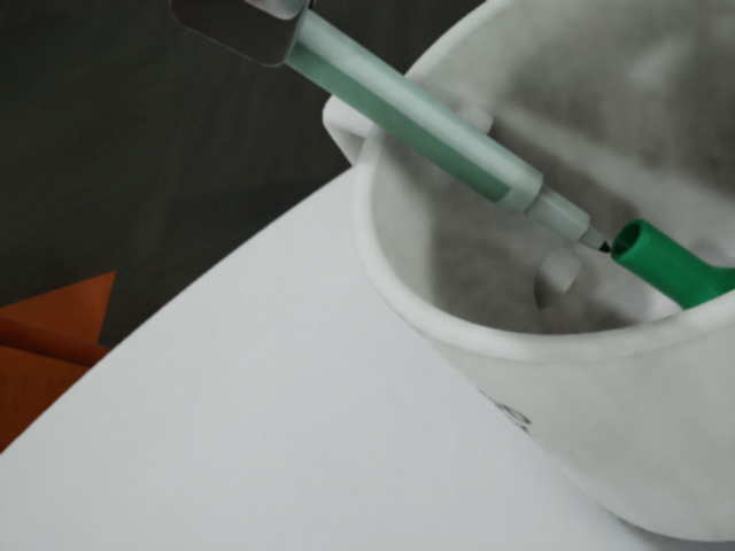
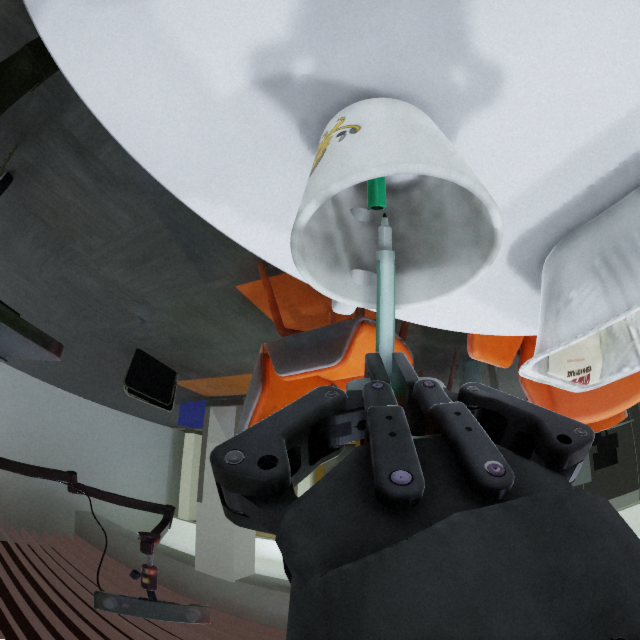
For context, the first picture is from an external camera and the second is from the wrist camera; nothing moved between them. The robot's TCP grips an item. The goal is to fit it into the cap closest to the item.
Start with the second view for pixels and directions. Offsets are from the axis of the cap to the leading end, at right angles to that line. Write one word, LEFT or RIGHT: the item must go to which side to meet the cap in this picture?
LEFT
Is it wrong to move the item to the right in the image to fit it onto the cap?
Yes
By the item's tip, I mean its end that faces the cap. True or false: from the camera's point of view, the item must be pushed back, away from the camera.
False
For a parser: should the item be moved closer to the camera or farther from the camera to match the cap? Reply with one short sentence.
It should be moved closer to the camera.
